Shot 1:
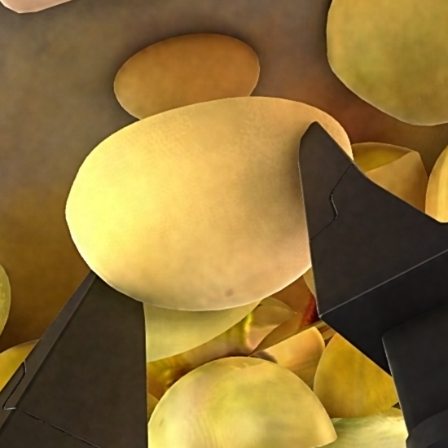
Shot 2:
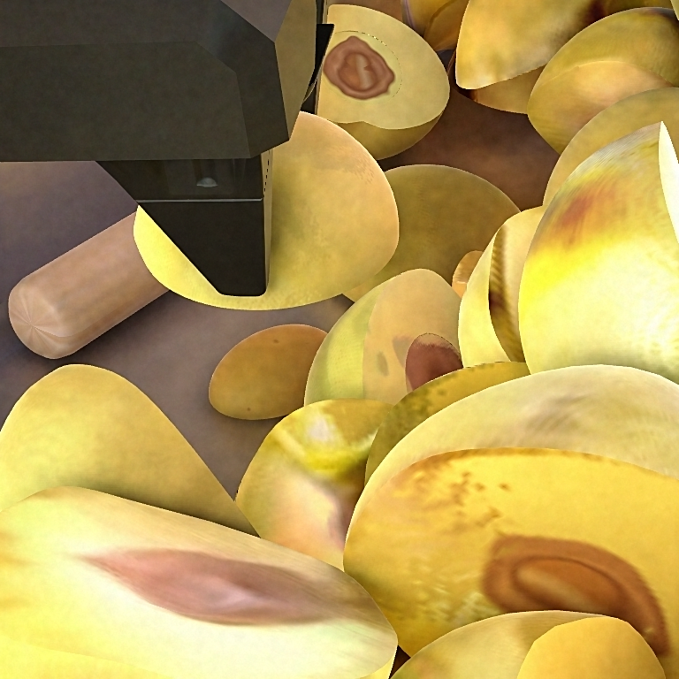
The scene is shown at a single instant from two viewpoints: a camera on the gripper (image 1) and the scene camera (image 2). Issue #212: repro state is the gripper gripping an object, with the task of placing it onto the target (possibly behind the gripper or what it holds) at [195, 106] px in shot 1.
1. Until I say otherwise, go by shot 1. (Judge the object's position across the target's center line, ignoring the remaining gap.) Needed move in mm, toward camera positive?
-2.1 mm
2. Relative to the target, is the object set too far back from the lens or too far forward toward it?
Too far forward toward the lens, 2.1 mm.
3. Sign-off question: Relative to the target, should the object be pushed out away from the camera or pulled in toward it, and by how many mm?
Out away from the camera, 2.1 mm
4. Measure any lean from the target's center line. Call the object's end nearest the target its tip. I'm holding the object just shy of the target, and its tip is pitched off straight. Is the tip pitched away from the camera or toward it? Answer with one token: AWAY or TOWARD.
TOWARD
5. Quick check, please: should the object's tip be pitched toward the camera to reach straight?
No
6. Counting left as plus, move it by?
-2.3 mm
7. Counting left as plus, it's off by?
2.3 mm
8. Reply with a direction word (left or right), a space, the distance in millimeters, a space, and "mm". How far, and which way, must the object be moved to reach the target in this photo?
right 2.3 mm
